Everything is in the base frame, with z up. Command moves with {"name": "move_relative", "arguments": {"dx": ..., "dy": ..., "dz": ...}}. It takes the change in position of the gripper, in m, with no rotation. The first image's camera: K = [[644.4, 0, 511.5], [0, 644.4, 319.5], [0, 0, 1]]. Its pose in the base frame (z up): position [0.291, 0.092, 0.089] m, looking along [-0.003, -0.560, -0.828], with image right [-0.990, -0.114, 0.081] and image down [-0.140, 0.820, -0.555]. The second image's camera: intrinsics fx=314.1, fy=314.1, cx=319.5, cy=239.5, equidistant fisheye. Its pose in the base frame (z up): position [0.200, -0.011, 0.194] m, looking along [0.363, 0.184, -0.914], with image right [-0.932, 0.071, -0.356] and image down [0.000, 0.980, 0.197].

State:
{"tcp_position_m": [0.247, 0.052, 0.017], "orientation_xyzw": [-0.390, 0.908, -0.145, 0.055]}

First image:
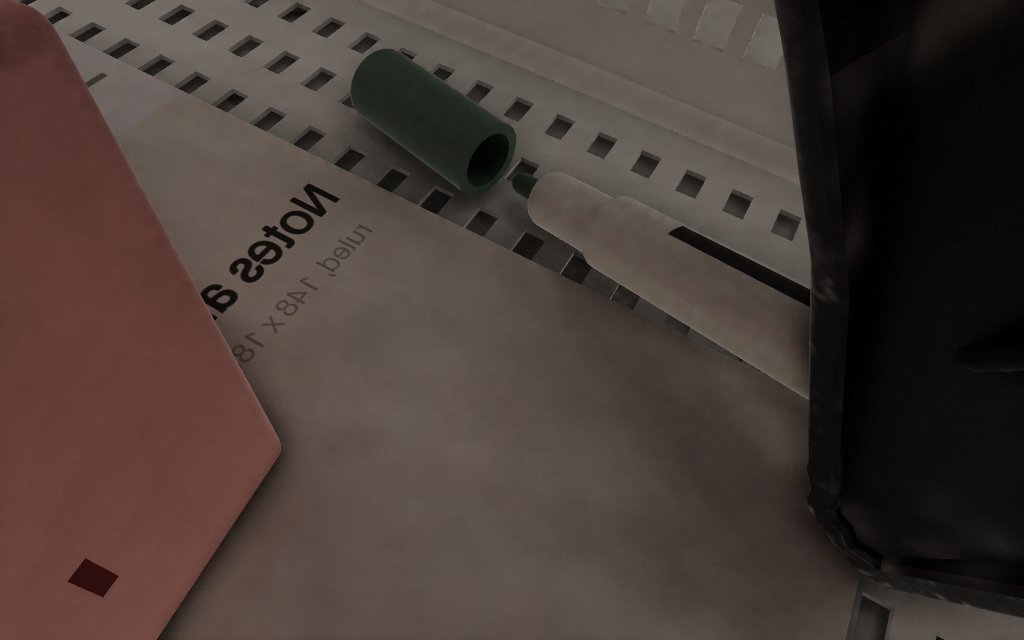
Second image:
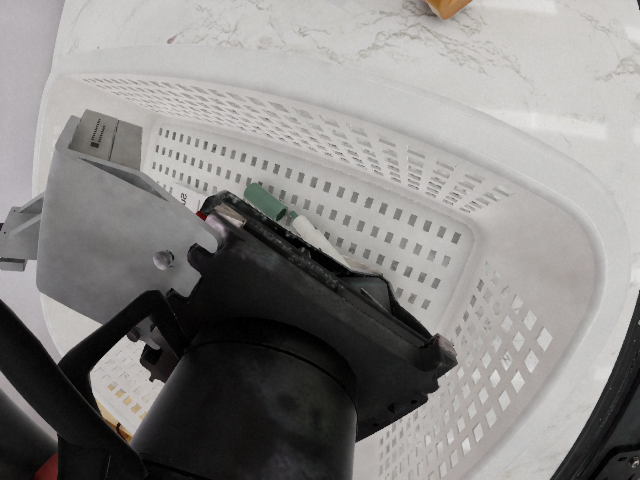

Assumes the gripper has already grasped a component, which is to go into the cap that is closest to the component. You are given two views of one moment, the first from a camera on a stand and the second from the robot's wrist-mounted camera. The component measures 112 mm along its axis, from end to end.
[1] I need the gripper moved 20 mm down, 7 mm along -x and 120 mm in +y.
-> {"name": "move_relative", "arguments": {"dx": -0.007, "dy": 0.120, "dz": -0.020}}
